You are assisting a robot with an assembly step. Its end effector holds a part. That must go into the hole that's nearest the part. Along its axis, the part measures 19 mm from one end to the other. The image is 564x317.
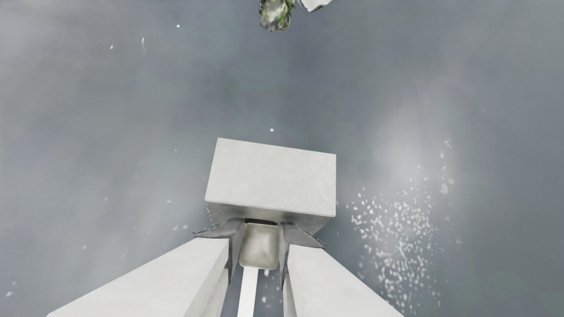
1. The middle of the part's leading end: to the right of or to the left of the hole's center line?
Right
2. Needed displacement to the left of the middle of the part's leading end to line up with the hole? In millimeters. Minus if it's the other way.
1.9
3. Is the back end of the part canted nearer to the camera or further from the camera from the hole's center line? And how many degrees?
6 degrees nearer
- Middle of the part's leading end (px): (262, 225)
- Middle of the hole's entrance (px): (258, 222)
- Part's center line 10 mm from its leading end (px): (260, 246)
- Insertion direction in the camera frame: [0.09, -0.89, 0.45]
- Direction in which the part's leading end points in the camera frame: [0.06, -0.84, 0.54]
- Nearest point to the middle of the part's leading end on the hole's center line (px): (258, 225)
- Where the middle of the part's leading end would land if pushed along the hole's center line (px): (262, 222)
